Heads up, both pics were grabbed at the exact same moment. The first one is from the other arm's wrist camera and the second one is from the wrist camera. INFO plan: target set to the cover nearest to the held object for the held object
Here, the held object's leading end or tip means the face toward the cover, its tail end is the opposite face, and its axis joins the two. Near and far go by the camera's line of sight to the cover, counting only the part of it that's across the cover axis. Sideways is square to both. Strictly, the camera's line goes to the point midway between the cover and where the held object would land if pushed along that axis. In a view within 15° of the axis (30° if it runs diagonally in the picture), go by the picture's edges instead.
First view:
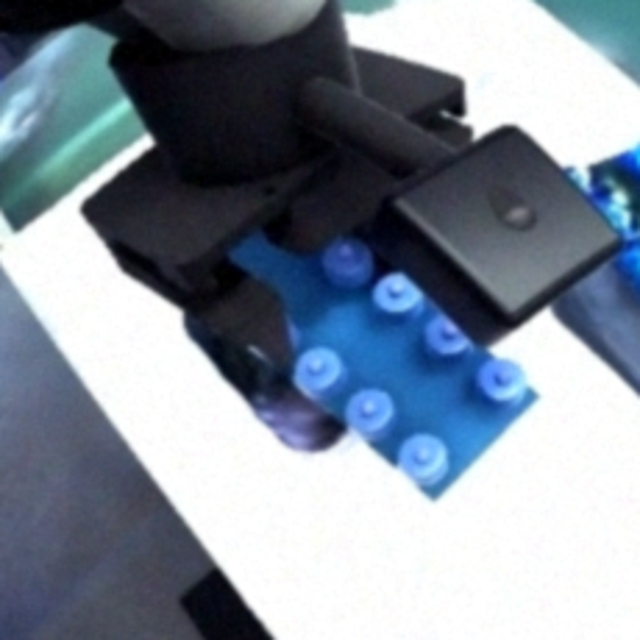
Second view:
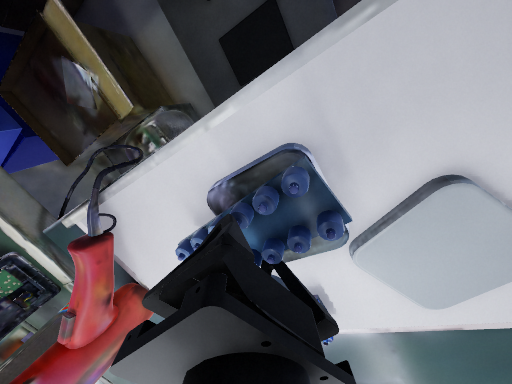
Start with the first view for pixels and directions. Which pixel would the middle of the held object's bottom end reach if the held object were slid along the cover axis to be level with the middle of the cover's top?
(346, 340)
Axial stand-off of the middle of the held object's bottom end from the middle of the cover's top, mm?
16.4 mm
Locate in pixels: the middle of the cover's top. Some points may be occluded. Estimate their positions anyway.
(331, 303)
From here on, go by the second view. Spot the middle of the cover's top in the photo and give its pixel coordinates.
(274, 219)
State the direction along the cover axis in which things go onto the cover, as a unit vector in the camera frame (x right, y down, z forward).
[0.22, -0.46, 0.86]
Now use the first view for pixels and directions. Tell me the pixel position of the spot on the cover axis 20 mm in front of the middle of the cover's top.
(322, 285)
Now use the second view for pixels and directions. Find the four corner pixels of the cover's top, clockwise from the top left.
(198, 195), (300, 139), (356, 244), (257, 271)
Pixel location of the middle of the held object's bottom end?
(250, 231)
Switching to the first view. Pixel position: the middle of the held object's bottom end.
(339, 326)
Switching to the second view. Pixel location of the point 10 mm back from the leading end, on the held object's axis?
(247, 237)
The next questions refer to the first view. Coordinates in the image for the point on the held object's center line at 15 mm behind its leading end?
(333, 314)
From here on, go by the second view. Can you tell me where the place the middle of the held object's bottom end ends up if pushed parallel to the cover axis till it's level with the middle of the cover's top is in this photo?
(254, 221)
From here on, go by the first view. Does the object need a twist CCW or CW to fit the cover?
It needs an 8° twist CW.
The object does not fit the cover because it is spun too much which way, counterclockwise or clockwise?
counterclockwise
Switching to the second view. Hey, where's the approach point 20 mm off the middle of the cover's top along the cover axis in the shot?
(271, 231)
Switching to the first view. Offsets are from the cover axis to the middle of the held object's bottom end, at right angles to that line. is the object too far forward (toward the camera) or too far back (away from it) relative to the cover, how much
too far forward, 21.4 mm
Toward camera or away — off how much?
21.4 mm toward the camera.
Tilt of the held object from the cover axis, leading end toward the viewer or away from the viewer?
Away
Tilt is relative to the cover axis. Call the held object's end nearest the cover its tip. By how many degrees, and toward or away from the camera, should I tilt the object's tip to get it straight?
2 degrees, toward the camera.
